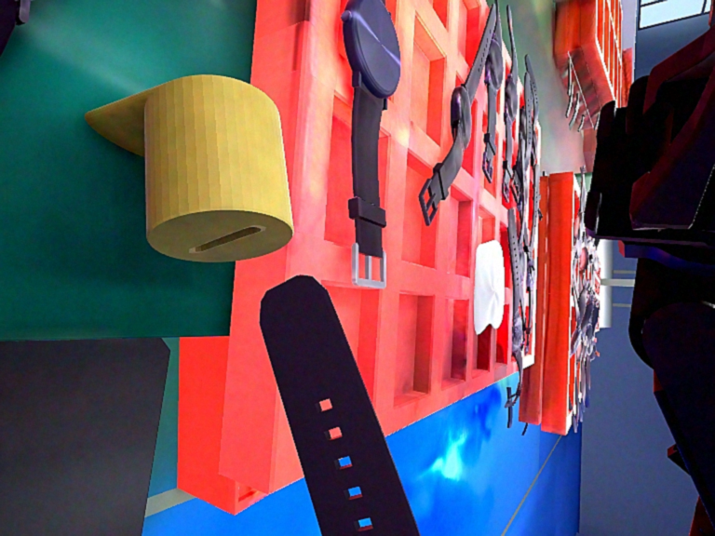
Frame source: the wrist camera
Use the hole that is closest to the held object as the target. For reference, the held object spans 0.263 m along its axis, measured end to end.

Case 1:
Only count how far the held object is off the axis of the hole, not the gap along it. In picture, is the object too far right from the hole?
Yes
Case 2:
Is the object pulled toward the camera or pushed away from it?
pulled
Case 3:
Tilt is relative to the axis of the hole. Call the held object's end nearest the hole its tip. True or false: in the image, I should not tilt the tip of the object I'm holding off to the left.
True
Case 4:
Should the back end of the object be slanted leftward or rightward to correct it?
It should be slanted leftward.
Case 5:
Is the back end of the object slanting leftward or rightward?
It slants rightward.
